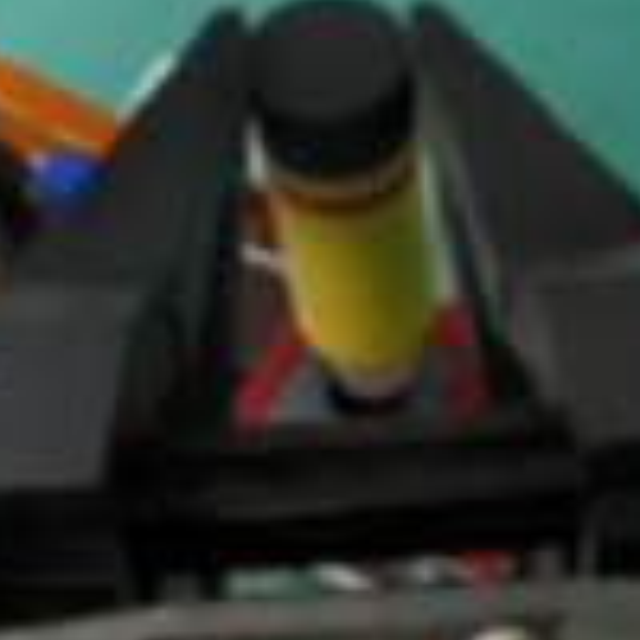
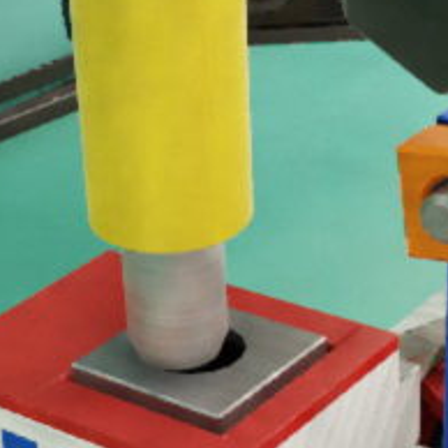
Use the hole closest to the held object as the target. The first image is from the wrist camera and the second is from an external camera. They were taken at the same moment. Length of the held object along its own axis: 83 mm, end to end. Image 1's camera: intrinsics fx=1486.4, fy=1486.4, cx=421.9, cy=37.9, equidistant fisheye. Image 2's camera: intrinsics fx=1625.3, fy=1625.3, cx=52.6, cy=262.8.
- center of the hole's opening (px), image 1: (367, 387)
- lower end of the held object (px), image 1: (375, 370)
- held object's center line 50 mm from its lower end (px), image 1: (348, 202)
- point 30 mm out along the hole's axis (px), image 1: (352, 303)
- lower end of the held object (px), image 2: (178, 347)
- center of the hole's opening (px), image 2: (193, 347)
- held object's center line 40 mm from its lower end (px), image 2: (162, 84)
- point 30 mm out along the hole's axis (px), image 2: (182, 152)
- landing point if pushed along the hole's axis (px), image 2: (179, 356)
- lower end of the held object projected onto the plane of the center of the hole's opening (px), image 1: (376, 373)
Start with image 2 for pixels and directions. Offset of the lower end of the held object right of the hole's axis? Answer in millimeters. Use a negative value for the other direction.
-2
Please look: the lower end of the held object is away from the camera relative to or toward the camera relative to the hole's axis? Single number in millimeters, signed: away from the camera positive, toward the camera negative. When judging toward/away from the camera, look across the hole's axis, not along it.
-2
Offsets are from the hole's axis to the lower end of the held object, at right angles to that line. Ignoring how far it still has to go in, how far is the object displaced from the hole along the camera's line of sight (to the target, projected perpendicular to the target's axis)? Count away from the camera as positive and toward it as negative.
-2 mm
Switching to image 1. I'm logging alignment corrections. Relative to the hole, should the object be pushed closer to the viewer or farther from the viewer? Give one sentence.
It should be pushed closer to the viewer.
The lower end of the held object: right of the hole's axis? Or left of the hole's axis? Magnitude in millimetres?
right, 2 mm
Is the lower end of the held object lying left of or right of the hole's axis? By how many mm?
right, 2 mm
